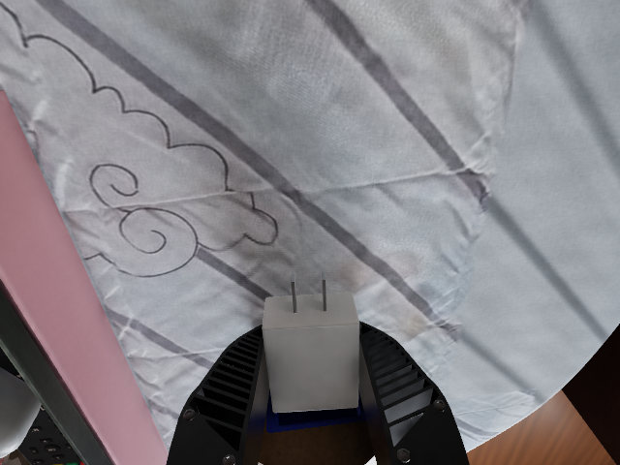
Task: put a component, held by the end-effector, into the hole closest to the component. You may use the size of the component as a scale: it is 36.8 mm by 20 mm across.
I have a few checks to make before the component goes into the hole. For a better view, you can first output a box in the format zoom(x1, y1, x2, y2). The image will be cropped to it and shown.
zoom(240, 215, 490, 465)
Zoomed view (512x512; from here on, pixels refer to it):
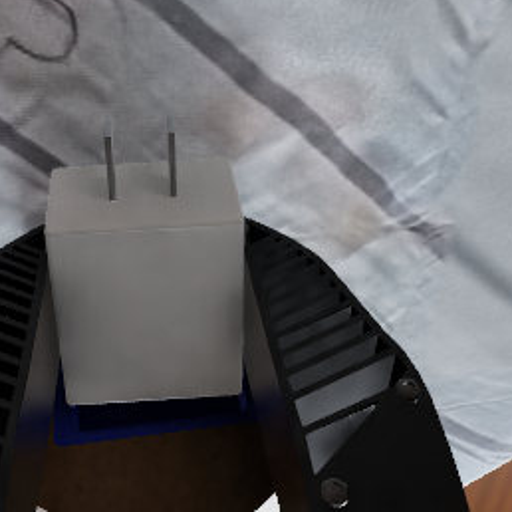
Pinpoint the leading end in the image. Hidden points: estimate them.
(152, 363)
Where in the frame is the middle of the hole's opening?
(155, 371)
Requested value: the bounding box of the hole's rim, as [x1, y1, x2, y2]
[69, 316, 248, 433]
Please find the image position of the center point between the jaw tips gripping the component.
(147, 257)
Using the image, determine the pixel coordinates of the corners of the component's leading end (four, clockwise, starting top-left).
(71, 332), (229, 322), (242, 397), (66, 408)
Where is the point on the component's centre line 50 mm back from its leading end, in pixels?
(141, 178)
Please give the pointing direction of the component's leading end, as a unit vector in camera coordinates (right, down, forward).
[0.05, 0.90, 0.44]
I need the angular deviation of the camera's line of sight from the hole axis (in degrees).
20°
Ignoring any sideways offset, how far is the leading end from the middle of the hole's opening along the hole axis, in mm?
4.8 mm
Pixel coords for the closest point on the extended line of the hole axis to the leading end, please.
(155, 363)
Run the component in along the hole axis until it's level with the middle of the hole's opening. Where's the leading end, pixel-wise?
(153, 371)
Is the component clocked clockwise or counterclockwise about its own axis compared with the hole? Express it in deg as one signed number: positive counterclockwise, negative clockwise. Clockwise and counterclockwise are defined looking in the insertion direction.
-3
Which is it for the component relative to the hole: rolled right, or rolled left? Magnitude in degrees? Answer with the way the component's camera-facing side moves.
Left, 3°
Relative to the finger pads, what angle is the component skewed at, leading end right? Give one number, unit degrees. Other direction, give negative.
1
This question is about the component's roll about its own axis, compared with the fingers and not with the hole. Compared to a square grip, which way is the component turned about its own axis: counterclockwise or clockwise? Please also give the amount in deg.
Counterclockwise, 1°
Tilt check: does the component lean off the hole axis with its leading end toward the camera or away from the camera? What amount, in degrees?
Toward, 20°
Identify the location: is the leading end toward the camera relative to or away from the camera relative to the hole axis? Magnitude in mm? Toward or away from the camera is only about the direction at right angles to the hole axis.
Away, 0.1 mm
